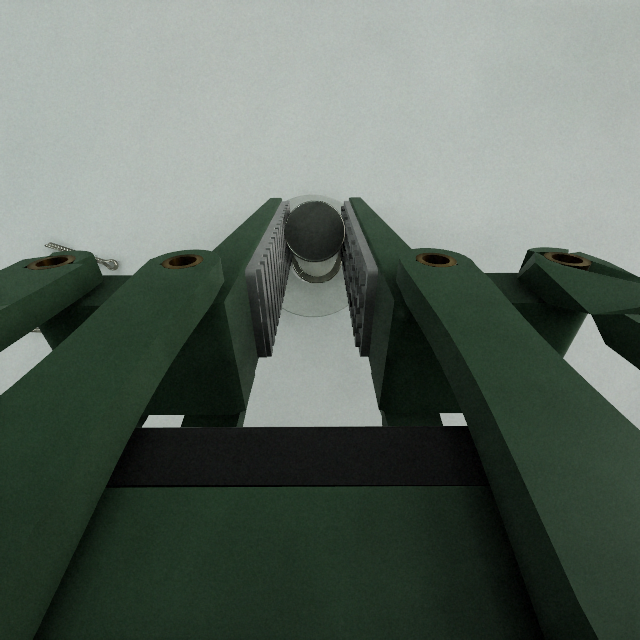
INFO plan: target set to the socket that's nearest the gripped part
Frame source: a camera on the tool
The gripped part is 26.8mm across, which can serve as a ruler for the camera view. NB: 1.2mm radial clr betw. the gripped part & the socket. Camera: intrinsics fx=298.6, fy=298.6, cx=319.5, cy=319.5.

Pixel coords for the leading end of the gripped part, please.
(316, 258)
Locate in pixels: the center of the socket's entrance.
(312, 258)
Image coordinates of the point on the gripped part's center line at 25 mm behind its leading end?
(316, 251)
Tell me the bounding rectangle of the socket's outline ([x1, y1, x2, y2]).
[288, 233, 337, 283]
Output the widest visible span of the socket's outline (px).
50
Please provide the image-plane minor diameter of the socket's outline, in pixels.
49
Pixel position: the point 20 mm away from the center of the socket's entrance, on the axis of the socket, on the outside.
(312, 258)
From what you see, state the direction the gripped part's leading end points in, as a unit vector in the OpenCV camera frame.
[0.00, -0.07, 1.00]
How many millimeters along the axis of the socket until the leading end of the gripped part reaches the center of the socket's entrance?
Unclear when looking along the axis: probably 6 to 25 mm. A side view would help.
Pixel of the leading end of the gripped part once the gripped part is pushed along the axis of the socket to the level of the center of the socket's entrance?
(316, 258)
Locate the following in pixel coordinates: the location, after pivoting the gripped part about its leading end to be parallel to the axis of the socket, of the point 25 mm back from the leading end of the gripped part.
(317, 259)
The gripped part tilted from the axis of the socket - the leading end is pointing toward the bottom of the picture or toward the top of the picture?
Down
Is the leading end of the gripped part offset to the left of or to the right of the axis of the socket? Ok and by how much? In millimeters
2.2 mm right
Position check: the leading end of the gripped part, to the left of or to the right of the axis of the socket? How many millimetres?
2.2 mm right
